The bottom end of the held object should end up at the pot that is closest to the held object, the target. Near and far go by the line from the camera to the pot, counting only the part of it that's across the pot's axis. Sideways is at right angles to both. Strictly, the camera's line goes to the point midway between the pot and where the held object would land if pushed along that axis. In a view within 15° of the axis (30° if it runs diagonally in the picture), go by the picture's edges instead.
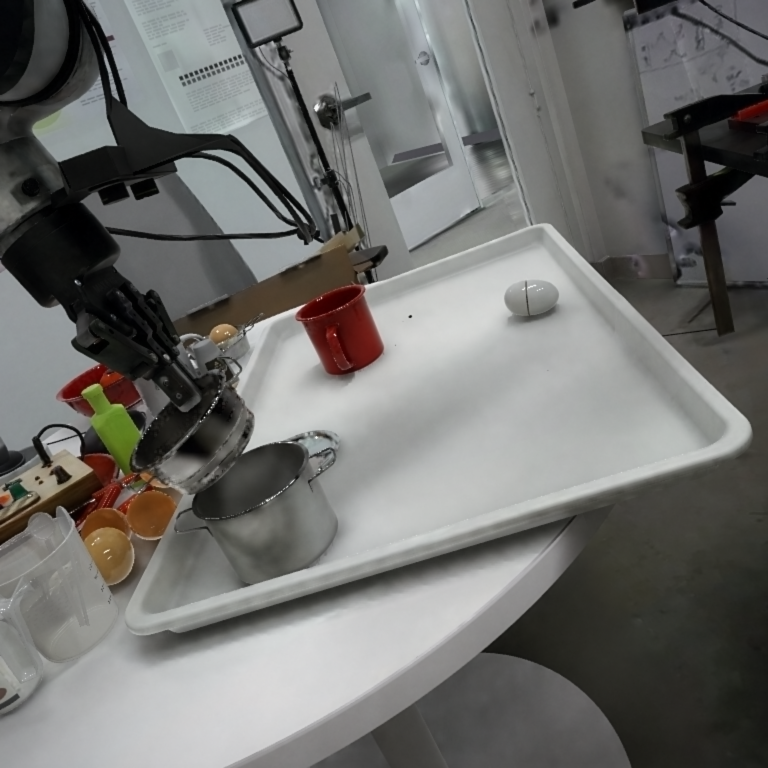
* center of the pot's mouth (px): (250, 477)
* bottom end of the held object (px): (218, 453)
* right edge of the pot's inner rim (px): (302, 448)
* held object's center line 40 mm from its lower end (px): (180, 422)
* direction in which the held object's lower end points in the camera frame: [0.62, 0.64, 0.45]
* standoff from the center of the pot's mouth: 16.8 mm
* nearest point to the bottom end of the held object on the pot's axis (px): (240, 459)
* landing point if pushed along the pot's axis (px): (228, 470)
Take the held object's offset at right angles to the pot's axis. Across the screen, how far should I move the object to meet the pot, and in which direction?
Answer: 11.7 mm to the right
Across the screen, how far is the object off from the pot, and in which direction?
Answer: 11.7 mm to the left
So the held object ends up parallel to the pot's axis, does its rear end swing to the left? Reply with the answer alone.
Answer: no
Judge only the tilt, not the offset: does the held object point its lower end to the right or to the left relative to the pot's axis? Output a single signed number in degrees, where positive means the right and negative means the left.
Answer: 19
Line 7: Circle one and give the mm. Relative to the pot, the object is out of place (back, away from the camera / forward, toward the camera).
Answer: Back, away from the camera, 31.8 mm
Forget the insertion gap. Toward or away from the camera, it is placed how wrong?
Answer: Too far away from the camera
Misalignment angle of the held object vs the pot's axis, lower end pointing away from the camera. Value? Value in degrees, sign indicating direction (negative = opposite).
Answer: 1
